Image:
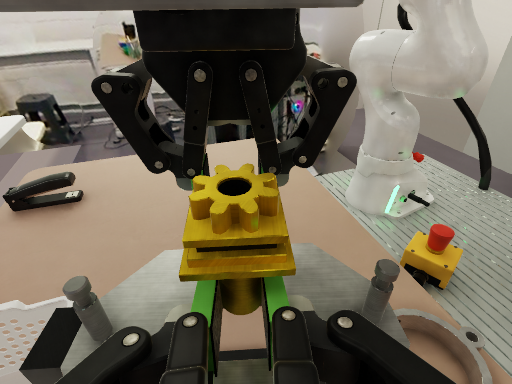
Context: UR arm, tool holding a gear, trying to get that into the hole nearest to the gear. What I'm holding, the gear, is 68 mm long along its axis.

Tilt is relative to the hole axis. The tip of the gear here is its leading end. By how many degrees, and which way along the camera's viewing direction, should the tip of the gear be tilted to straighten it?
3° toward the camera
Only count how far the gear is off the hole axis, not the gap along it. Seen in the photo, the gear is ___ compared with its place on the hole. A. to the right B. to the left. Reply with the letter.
A
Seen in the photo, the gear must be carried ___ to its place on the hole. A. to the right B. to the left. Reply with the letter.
B
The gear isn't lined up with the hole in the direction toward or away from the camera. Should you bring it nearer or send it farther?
Nearer
